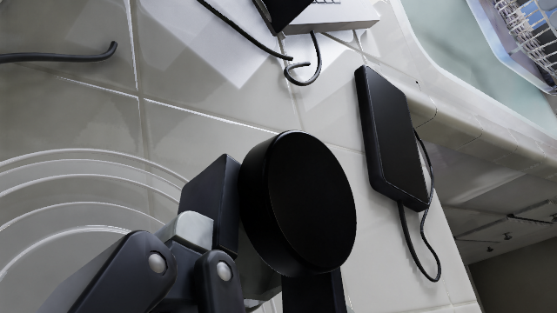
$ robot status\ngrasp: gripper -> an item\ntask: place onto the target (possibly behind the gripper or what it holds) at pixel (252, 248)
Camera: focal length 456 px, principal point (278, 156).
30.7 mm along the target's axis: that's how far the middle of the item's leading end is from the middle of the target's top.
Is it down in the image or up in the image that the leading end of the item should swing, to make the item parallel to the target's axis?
Down
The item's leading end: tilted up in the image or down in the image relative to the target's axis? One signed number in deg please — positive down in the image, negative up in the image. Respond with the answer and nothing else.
-8
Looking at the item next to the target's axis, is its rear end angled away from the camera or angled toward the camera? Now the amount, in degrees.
Away, 1°
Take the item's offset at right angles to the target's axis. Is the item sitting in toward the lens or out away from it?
in
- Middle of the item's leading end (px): (287, 206)
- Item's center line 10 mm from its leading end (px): (311, 199)
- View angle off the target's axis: 44°
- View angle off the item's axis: 51°
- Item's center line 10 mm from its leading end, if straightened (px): (309, 194)
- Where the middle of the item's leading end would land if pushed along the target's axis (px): (231, 237)
